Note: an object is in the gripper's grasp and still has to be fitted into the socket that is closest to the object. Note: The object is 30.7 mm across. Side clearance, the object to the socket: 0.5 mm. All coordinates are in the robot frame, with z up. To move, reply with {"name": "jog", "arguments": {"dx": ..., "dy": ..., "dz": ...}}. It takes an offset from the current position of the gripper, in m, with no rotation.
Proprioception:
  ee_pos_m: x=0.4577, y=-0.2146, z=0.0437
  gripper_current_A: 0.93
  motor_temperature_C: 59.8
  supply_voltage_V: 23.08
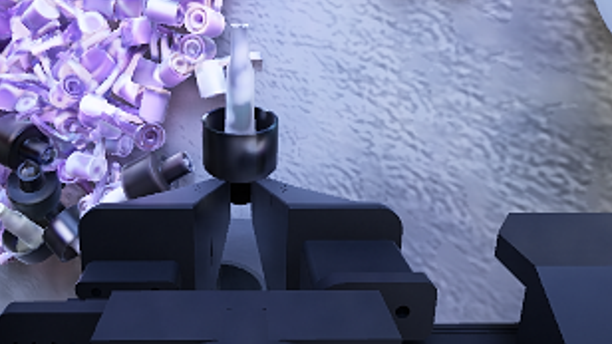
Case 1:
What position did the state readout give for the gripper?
x=0.4577, y=-0.2146, z=0.0437
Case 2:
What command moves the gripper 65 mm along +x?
{"name": "jog", "arguments": {"dx": 0.0650, "dy": 0.0000, "dz": 0.0000}}
